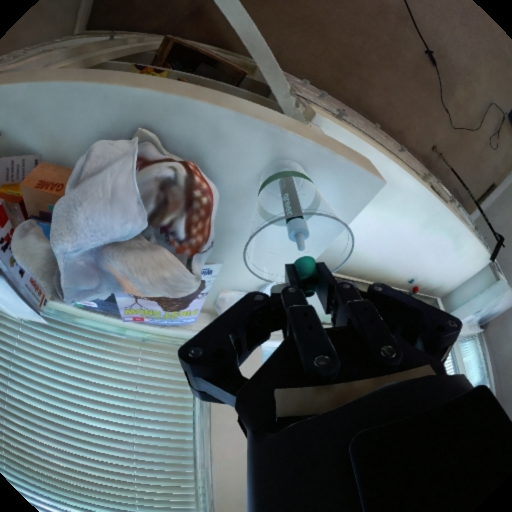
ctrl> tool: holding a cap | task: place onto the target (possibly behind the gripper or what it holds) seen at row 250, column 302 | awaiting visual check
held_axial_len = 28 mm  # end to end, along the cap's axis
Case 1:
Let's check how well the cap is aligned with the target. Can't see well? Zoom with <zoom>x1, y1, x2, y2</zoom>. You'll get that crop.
<zoom>250, 220, 350, 320</zoom>
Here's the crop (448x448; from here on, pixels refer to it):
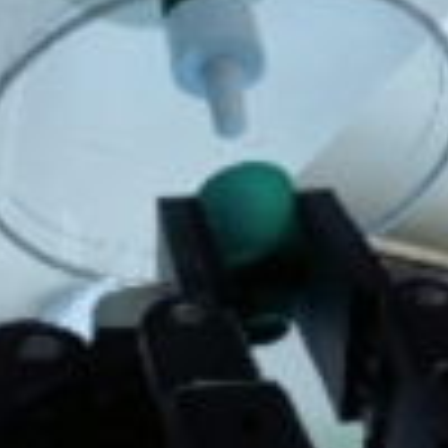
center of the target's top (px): [233, 135]
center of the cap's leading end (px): [243, 193]
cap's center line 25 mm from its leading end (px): [259, 317]
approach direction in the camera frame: [-0.04, -0.79, 0.61]
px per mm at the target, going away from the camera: 3.4
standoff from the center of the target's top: 1.3 cm
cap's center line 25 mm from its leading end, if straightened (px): [268, 323]
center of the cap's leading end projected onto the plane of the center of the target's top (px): [230, 134]
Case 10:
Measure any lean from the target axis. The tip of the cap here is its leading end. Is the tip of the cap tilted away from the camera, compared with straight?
Yes
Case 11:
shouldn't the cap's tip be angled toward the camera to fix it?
yes
